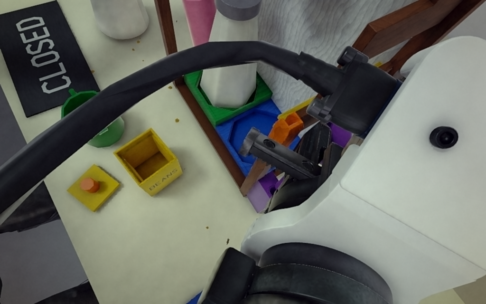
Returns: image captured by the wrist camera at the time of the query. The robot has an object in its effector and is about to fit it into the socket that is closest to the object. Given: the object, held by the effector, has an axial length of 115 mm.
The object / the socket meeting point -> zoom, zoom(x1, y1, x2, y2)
zoom(220, 140, 320, 240)
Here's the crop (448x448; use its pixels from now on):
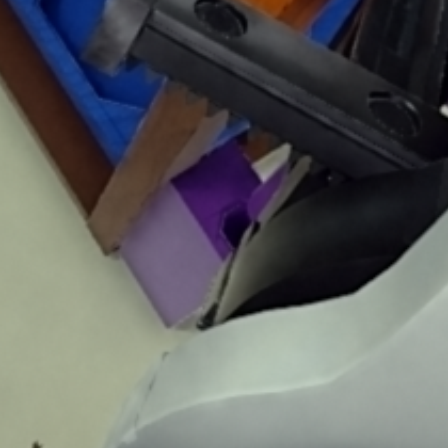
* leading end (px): [261, 213]
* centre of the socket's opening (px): [247, 227]
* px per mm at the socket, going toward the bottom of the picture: 4.1
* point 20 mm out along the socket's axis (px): [269, 209]
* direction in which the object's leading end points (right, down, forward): [-0.23, 0.46, 0.86]
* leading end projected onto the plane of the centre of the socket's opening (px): [256, 217]

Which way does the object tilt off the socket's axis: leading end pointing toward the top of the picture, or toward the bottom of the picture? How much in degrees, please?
Can't tell exactly from this view: somewhere between 8 deg up and 34 deg down. A closer look or another angle would help.

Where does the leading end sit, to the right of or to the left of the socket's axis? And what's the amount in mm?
right, 2.4 mm

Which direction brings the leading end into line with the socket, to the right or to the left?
left

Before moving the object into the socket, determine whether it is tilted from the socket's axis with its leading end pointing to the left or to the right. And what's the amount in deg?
Hard to tell from this view: somewhere between 16 deg left and 26 deg right. I'd look again from closer, or from another side.

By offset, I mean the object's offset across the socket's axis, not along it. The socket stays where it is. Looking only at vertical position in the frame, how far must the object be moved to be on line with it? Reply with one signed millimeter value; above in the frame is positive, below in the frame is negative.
-2.4 mm

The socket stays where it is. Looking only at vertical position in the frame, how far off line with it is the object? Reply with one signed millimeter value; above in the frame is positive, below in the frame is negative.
+2.4 mm
